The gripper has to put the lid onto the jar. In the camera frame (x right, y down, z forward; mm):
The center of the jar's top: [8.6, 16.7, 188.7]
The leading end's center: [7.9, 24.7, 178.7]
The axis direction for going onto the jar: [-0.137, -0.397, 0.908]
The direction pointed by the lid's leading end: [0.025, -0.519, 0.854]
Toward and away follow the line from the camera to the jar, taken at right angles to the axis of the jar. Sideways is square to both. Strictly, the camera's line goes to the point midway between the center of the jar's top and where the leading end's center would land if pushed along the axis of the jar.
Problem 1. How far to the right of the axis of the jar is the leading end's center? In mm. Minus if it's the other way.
-3
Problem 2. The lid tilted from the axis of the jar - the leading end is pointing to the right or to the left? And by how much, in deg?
right, 11°
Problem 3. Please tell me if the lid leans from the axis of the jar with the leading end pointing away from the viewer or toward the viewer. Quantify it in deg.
toward, 4°
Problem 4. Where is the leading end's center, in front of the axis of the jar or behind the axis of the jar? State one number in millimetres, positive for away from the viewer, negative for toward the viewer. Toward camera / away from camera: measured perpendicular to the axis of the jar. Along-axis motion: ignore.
2
